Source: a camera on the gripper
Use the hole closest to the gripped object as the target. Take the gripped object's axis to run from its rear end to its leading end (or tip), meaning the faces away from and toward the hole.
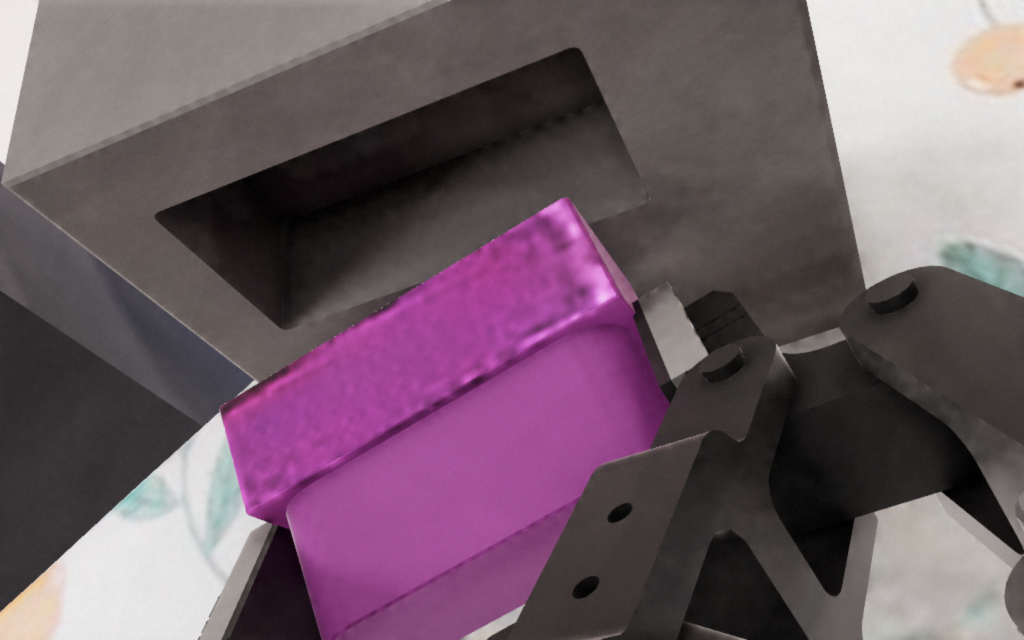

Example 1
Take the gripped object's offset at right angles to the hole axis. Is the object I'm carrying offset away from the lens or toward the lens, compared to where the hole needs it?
It's offset away from the lens.
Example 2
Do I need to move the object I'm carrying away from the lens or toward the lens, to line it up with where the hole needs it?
I need to move it toward the lens.
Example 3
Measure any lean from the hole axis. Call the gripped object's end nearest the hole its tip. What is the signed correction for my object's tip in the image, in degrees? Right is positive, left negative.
14.1°
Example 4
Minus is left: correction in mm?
-1.7 mm
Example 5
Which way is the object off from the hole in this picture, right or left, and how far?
Right, 1.7 mm
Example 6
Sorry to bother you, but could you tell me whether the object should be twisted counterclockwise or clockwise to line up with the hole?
Clockwise
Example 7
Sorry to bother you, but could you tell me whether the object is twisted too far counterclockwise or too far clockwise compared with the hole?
Counterclockwise
